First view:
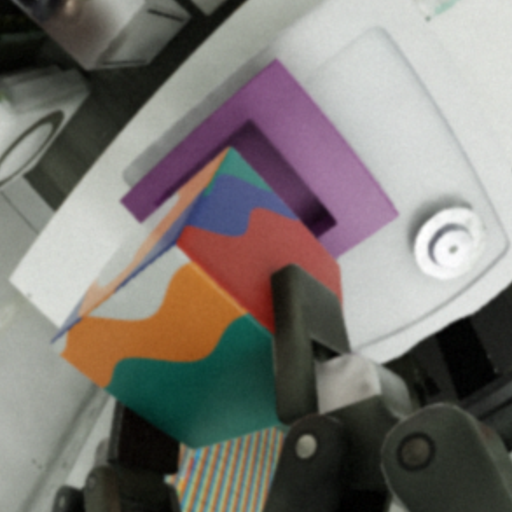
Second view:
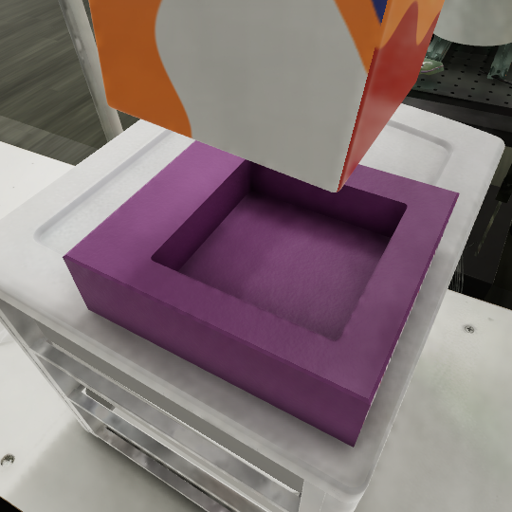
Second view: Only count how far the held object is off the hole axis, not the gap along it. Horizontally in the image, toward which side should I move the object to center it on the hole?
The right.

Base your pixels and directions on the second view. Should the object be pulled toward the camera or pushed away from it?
pushed

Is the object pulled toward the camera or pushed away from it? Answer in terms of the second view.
pulled

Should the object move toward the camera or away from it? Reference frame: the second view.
away

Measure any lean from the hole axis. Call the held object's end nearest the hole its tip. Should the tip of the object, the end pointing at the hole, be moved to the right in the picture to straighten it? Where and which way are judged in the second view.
Yes

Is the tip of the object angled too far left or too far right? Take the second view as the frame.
Too far left

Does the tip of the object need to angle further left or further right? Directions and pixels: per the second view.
Further right
